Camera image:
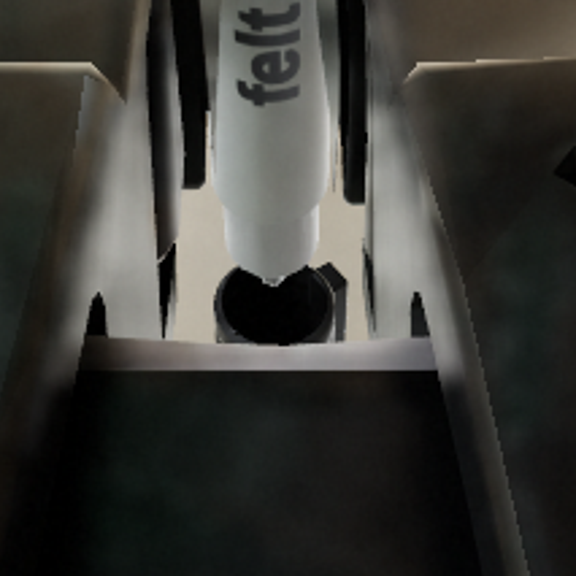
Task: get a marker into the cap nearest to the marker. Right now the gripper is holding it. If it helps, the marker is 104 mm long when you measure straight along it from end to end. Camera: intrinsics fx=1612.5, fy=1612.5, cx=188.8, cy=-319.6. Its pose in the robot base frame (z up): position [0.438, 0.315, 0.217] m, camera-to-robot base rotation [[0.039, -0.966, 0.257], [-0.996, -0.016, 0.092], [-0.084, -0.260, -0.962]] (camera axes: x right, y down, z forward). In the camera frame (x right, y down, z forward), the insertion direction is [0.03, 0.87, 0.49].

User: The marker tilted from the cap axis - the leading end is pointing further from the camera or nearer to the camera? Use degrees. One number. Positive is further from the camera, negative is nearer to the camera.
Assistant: 7
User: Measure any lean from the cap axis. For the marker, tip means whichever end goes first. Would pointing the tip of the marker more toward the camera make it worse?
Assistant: No
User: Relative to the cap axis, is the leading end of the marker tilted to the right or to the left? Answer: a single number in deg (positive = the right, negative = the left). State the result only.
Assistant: 0
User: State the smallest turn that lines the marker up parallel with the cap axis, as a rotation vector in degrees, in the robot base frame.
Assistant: [0, 7, 0]
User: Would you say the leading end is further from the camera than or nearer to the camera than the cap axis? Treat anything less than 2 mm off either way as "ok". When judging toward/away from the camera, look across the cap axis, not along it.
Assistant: ok
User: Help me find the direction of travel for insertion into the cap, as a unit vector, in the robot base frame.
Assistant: [-0.71, 0.00, -0.70]
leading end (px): (272, 279)
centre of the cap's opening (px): (274, 300)
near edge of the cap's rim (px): (274, 346)
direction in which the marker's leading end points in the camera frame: [0.04, 0.80, 0.59]
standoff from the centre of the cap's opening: 3 mm
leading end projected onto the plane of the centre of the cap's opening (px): (272, 300)
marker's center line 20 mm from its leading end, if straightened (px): (271, 134)
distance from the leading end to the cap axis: 0 mm
